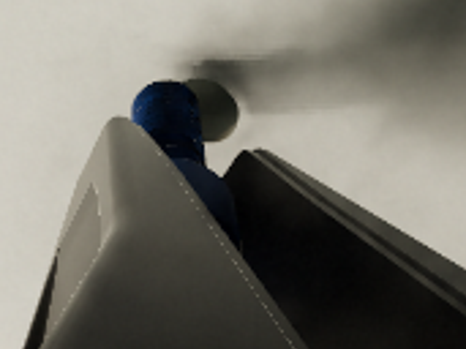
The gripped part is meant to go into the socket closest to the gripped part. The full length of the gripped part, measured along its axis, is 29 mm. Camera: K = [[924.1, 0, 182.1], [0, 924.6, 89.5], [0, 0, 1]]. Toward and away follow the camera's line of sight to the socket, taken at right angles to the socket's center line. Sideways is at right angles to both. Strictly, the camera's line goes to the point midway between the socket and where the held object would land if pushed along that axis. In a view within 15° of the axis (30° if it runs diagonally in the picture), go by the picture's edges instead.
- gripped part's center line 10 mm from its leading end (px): (167, 152)
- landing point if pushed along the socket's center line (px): (175, 93)
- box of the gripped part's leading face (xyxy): [131, 78, 198, 136]
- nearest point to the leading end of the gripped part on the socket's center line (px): (193, 126)
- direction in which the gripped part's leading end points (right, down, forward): [-0.05, -0.48, 0.87]
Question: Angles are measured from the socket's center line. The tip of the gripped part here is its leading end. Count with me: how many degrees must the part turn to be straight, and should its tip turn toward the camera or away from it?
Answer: 11.7 degrees, toward the camera.
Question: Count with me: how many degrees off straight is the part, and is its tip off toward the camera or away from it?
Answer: 11.7 degrees, away from the camera.
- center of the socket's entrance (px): (203, 111)
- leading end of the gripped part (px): (165, 107)
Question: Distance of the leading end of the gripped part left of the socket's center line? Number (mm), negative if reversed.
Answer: 4.1
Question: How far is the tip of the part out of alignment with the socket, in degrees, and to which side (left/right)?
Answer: 18.8 degrees, left
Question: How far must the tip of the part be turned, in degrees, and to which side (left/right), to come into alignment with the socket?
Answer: 18.8 degrees, right
